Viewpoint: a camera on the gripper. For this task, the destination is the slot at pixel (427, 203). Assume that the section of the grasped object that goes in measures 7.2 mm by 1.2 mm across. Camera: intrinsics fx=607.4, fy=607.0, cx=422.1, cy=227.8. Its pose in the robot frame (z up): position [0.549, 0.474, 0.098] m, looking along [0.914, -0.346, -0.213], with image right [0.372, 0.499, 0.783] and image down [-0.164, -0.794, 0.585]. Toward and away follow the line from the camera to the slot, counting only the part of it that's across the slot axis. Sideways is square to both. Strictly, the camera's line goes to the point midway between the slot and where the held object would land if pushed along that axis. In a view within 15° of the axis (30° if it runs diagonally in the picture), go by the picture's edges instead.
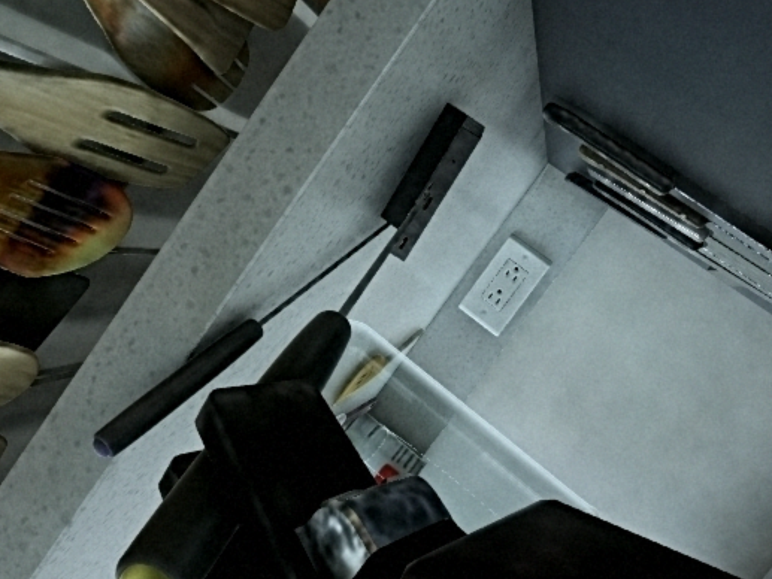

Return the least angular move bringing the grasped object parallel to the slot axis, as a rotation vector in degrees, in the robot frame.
[0, 2, 0]
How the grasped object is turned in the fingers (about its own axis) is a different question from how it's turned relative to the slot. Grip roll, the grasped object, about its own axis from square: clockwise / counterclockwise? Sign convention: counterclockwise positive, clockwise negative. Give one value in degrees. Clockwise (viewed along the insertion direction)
17
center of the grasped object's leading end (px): [431, 188]
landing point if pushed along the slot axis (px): [433, 184]
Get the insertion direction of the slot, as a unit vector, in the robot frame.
[0.96, 0.00, -0.26]
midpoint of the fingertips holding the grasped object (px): [237, 431]
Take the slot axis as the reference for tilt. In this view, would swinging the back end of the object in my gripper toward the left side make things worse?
Yes
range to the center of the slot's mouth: 30.4 cm
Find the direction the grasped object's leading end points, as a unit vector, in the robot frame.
[0.97, 0.00, -0.23]
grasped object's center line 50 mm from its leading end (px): [410, 217]
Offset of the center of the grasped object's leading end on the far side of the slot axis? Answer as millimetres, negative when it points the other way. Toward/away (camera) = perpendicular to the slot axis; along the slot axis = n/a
-9.9
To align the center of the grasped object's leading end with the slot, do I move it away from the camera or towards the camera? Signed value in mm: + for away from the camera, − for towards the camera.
9.9
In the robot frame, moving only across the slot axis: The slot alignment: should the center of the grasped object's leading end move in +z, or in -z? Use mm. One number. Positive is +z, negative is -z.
2.6
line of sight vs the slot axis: 18°
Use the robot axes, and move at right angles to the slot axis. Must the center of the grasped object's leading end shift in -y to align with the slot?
yes
